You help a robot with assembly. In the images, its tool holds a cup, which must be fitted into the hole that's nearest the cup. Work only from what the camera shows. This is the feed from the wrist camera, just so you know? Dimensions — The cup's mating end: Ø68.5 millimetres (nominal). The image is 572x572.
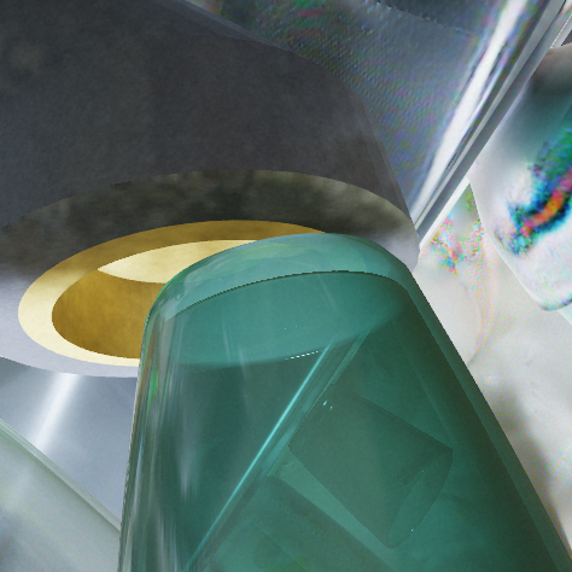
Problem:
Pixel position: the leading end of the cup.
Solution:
[274, 295]
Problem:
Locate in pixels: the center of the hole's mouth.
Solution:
[203, 314]
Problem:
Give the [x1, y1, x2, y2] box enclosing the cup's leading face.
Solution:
[151, 230, 395, 336]
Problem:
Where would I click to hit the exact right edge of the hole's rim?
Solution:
[339, 290]
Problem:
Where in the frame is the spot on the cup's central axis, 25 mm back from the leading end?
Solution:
[296, 402]
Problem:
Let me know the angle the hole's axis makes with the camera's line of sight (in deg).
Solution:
68
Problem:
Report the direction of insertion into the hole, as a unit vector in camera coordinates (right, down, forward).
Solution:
[-0.17, -0.89, 0.42]
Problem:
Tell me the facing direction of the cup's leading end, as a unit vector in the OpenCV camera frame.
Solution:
[-0.17, -0.90, 0.41]
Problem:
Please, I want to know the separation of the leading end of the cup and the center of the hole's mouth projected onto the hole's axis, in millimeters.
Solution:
1
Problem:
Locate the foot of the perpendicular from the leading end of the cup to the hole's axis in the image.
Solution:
[203, 319]
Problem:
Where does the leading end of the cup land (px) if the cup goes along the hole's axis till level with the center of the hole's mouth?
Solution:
[273, 289]
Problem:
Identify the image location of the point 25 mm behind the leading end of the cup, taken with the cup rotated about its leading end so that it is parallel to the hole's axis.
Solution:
[297, 401]
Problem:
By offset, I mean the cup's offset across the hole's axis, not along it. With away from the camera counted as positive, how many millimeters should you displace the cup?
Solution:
8 mm
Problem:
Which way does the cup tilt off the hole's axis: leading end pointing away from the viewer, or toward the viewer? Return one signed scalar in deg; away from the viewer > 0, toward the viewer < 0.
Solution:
-1
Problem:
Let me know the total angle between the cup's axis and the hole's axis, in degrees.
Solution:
1
